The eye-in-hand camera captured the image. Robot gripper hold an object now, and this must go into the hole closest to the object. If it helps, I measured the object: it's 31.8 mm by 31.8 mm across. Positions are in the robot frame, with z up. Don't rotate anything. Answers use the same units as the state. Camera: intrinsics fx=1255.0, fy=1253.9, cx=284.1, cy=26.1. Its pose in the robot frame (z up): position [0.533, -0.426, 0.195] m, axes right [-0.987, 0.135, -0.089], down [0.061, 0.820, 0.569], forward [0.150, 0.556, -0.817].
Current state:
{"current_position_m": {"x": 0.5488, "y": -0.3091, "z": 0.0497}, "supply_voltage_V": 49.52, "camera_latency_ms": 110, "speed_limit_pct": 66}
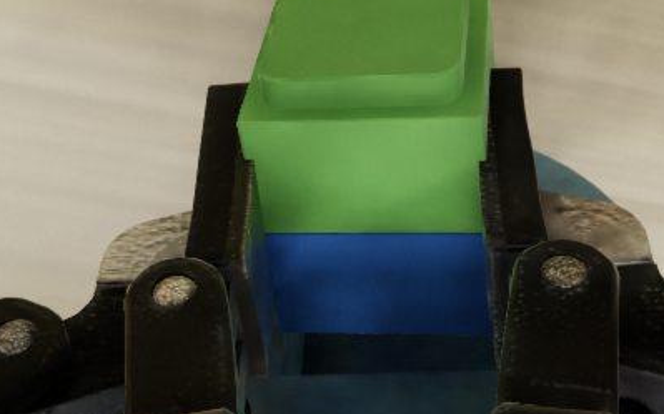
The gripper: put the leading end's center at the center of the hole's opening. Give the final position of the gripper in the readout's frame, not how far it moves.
{"x": 0.5502, "y": -0.3042, "z": 0.0515}
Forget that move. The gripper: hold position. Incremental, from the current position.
{"x": 0.0000, "y": 0.0000, "z": 0.0000}
